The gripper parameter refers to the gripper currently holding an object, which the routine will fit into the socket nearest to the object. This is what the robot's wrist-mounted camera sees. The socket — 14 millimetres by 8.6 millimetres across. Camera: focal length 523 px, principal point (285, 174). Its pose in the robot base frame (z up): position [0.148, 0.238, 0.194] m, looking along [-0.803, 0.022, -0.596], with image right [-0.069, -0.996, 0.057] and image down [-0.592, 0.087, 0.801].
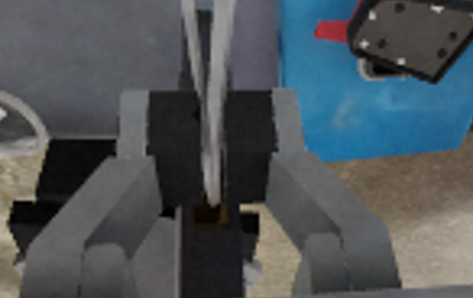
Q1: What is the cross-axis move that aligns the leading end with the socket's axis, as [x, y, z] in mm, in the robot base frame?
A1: [0.0, 0.1, -0.2]
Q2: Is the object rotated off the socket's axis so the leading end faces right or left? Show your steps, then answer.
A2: Leading end at (211, 197)
50 mm back along its center line: (206, 54)
If it were straight, that would be at (235, 42)
The difference has a component of 26.1 px left
At about 5.67 px/mm, that's 26.1 / 5.67 = 4.6 mm
Its back end leans asin(4.6 / 50) = 5° that way, so its leading end points right
Answer: Right
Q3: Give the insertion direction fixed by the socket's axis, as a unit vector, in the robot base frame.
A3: [-0.96, 0.26, 0.00]
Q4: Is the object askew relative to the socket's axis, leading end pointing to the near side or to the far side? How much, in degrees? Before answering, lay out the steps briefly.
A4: Leading end at (211, 197)
50 mm back along its center line: (206, 54)
If it were straight, that would be at (235, 42)
The difference has a component of 14.9 px to the near side
At about 3.65 px/mm, that's 14.9 / 3.65 = 4.1 mm
Its back end leans asin(4.1 / 50) = 5° that way, so its leading end points to the far side
Answer: 5° to the far side
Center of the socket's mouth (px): (210, 200)
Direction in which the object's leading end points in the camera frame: [-0.10, 0.54, 0.84]
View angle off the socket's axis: 34°
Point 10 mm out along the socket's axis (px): (214, 177)
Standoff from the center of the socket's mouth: 1.7 mm
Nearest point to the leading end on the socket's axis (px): (211, 196)
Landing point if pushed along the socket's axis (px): (211, 200)
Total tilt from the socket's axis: 7°
